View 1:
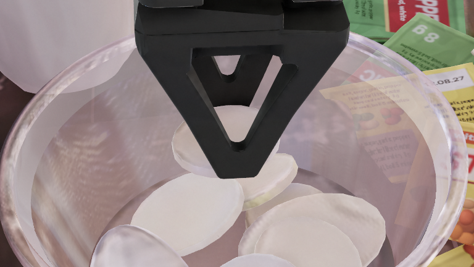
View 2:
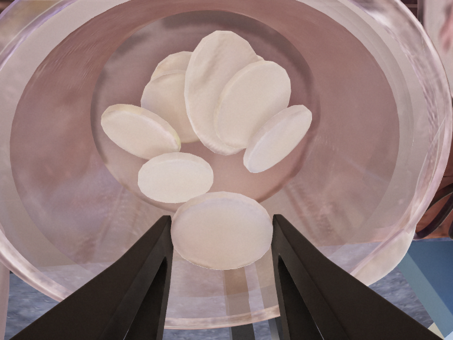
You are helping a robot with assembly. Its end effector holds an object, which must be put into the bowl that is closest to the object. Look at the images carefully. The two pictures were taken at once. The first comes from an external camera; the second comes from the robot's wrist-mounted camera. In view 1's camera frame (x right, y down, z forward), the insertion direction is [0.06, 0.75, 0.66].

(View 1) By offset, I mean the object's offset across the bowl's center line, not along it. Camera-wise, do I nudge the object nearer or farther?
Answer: farther
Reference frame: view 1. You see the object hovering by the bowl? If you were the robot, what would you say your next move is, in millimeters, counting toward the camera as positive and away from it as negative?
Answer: -0.8 mm
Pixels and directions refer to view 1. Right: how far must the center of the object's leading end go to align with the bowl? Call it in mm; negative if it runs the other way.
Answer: 1.4
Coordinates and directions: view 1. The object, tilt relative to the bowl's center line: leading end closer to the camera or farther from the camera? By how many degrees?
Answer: Closer, 3.2°
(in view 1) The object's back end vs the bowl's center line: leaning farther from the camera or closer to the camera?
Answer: Farther
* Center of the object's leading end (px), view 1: (226,145)
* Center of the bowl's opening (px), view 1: (230,148)
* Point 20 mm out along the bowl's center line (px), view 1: (227,108)
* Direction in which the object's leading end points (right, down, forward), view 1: [0.06, 0.79, 0.61]
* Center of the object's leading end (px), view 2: (222,229)
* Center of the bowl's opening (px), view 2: (219,222)
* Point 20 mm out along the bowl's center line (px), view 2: (224,265)
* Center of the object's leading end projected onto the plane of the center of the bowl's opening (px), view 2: (221,224)
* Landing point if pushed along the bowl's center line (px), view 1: (226,150)
